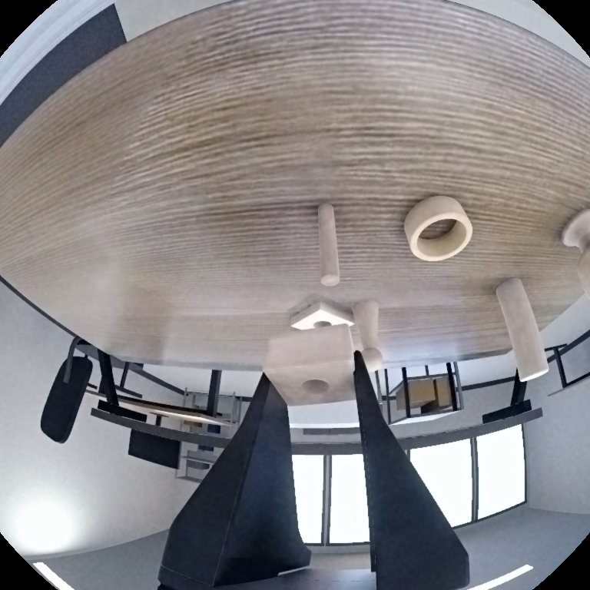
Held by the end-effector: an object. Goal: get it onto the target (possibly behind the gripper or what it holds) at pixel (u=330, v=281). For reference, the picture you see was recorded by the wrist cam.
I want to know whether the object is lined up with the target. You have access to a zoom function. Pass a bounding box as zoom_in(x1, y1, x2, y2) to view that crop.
zoom_in(240, 250, 400, 410)
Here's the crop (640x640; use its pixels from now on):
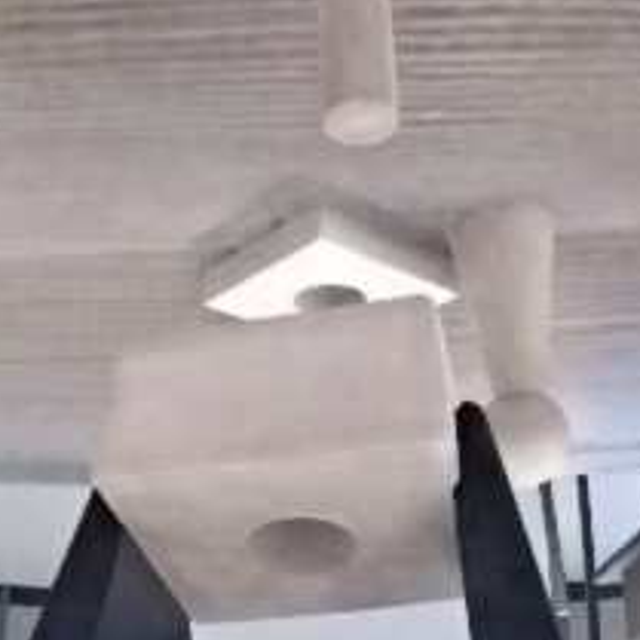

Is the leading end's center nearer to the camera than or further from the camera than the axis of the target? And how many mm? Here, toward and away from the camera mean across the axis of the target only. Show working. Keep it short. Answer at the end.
Leading end at [304, 410], target at [360, 124]
Gap along the axis ≈ 32.1 mm
Pushed straight on, it lands at [302, 139]
Its miss has a component of 12.9 px further from the camera
Scale that way ≈ 5.14 px/mm
Offset = 12.9 / 5.14 = 2.5 mm
=> Further, 2.5 mm

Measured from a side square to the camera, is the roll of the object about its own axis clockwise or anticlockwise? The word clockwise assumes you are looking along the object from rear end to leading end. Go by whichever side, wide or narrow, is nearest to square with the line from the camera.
Anticlockwise

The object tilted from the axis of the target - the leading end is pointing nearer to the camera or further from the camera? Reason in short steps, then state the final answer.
If it were straight, the object would be seen about 70° from end-on
It's seen about 53° from end-on
Its rear end leans 70 - 53 = 17° nearer to the camera, so its leading end points further from the camera
=> Further

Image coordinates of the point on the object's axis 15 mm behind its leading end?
[301, 542]

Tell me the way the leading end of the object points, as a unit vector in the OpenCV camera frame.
[0.07, -0.64, 0.76]

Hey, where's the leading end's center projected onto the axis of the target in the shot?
[371, 400]

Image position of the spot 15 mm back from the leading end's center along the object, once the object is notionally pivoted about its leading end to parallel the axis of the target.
[303, 560]

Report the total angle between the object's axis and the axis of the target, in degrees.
18 degrees

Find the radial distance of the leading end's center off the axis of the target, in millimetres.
7.0 mm
